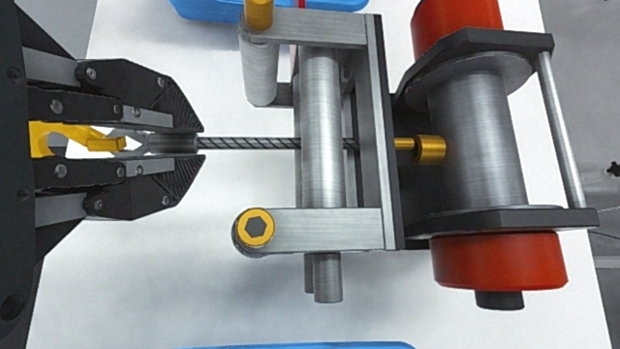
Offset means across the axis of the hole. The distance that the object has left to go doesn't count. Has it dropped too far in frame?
No
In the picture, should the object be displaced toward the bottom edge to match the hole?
Yes
